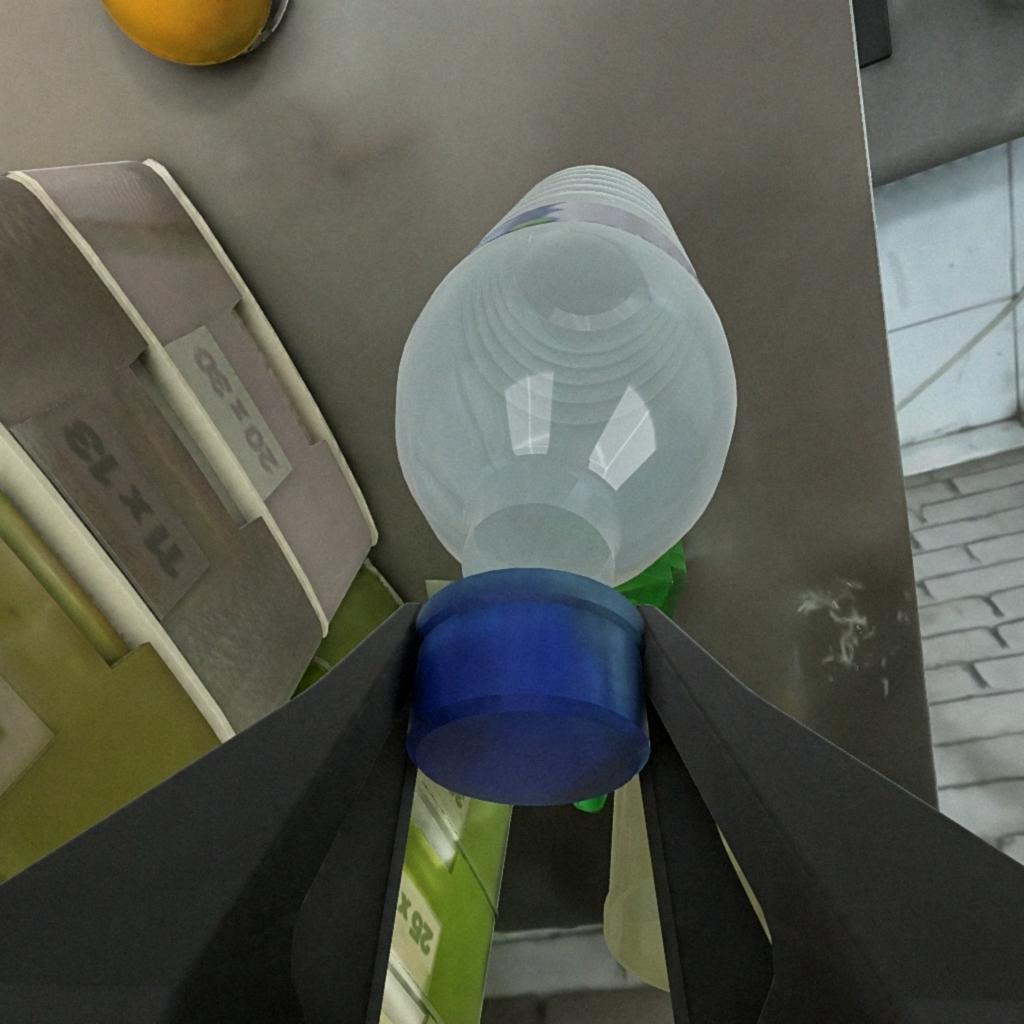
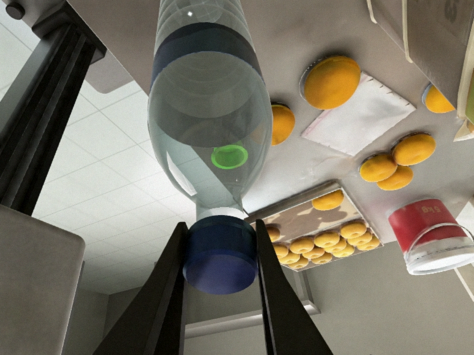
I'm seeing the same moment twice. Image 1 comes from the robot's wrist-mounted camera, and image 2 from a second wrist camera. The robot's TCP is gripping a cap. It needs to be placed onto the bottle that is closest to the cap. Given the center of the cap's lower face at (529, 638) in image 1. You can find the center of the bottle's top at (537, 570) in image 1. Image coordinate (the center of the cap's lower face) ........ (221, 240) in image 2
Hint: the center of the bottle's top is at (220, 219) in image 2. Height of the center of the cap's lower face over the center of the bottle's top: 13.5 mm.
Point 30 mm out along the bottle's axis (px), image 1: (517, 698)
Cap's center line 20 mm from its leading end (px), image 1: (526, 763)
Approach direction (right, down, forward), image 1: [0.12, -0.49, 0.86]
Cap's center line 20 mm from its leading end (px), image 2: (220, 276)
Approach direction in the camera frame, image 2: [-0.12, -0.80, 0.59]
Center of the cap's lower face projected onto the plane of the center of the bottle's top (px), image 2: (219, 216)
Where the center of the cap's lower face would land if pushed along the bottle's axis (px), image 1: (537, 587)

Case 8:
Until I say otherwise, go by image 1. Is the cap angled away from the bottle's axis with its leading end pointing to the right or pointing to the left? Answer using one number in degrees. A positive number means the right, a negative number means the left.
-6

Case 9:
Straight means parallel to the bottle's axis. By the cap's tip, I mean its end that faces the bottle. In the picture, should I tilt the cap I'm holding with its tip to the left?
No

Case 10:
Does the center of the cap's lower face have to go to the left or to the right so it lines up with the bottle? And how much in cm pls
0.0 cm

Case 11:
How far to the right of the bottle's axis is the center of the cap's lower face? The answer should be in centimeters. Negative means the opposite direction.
0.0

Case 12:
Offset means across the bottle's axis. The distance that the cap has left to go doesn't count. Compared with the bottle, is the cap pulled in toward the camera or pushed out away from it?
Pushed out

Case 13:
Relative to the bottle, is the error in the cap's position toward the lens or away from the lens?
Away from the lens

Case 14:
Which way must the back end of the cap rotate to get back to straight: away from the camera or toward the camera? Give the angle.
Toward the camera, 17°

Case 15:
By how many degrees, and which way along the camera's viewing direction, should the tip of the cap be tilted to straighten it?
17° away from the camera

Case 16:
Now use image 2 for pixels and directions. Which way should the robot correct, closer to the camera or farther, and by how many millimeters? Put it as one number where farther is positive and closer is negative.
+4 mm

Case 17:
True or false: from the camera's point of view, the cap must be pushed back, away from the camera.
True
